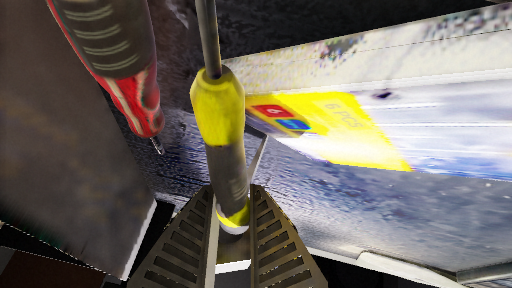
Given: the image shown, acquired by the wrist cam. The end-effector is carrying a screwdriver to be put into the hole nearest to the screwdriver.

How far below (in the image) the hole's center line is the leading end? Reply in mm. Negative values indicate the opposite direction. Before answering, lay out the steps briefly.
Leading end at (235, 219), hole at (226, 225)
Gap along the axis ≈ 1.0 mm
Pushed straight in, it lands at (234, 220)
Its miss has a component of 5.1 px toward the top of the picture
Scale that way ≈ 2.13 px/mm
Offset = 5.1 / 2.13 = 2.4 mm
Answer: -2.4

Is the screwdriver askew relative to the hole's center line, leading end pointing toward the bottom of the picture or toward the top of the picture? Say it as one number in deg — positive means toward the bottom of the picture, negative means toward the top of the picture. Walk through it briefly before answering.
Leading end at (235, 219)
50 mm back along its center line: (229, 174)
If it were straight, that would be at (242, 178)
The difference has a component of 3.5 px toward the top of the picture
At about 2.84 px/mm, that's 3.5 / 2.84 = 1.2 mm
Its tail end leans asin(1.2 / 50) = 1° that way, so its leading end points toward the bottom of the picture
Answer: 1

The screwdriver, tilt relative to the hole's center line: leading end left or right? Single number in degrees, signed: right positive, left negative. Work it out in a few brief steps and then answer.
Leading end at (235, 219)
50 mm back along its center line: (229, 174)
If it were straight, that would be at (242, 178)
The difference has a component of 14.0 px left
At about 3.08 px/mm, that's 14.0 / 3.08 = 4.5 mm
Its tail end leans asin(4.5 / 50) = 5° that way, so its leading end points right
Answer: 5

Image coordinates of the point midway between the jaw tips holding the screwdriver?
(234, 200)

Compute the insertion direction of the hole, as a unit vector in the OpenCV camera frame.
[-0.11, 0.49, 0.86]

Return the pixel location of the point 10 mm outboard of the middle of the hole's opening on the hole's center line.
(227, 219)

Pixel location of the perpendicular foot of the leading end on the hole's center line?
(227, 224)
